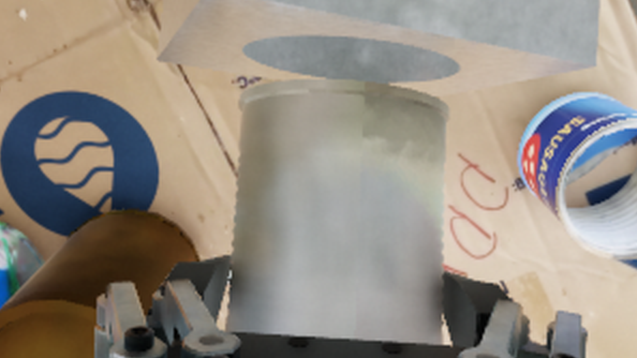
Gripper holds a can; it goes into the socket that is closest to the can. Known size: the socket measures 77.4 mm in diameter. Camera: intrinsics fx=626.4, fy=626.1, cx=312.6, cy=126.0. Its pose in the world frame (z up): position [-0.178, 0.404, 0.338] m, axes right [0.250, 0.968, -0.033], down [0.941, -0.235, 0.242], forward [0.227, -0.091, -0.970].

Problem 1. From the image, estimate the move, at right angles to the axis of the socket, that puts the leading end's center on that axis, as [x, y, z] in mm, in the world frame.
[-0.7, 1.1, 2.9]
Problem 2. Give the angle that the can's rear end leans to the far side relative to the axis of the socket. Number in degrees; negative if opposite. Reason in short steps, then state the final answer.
If it were straight, the can would be seen about 82° from end-on
It's seen about 77° from end-on
Its rear end leans 82 - 77 = 5° to the near side, so its leading end points to the far side
=> -5
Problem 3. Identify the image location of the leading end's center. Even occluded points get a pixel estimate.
(343, 107)
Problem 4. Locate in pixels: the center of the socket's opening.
(350, 62)
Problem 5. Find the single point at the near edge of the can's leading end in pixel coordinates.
(345, 78)
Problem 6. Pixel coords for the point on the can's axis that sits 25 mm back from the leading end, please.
(339, 175)
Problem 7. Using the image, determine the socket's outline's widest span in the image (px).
218
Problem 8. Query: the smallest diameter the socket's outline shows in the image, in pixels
44
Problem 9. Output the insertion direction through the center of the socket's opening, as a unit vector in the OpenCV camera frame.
[0.10, -0.99, 0.10]
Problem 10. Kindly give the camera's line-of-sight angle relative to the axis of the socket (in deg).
78
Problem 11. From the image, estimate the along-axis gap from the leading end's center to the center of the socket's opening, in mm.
16.0
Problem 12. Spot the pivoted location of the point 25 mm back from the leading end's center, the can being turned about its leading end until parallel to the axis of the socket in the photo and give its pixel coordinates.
(337, 175)
